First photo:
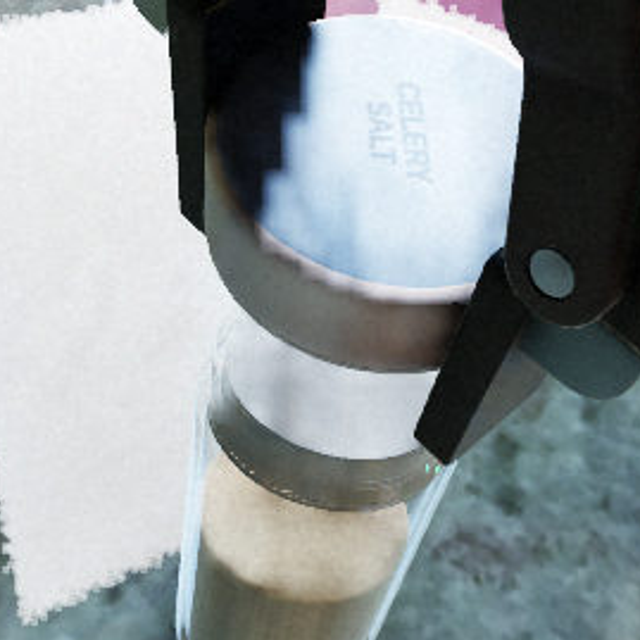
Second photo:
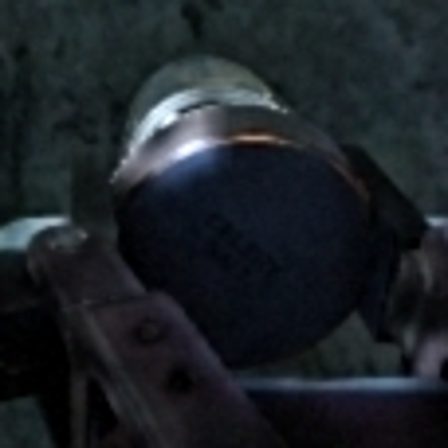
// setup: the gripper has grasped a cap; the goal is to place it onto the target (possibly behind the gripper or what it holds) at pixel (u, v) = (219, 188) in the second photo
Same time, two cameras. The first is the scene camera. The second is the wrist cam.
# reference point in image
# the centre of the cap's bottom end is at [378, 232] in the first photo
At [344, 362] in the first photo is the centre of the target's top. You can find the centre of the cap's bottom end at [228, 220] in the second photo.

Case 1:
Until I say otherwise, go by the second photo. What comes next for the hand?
Swing the cap's back end 5° to the left and 11° toward the top of the picture, pivoting on its leading end. Then guide it straight on.
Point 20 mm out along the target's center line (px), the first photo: [373, 253]
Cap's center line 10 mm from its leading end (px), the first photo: [393, 173]
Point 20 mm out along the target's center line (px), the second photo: [226, 213]
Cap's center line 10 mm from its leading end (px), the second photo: [238, 246]
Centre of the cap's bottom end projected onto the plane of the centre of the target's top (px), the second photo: [219, 190]
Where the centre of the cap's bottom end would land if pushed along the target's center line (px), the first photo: [342, 364]
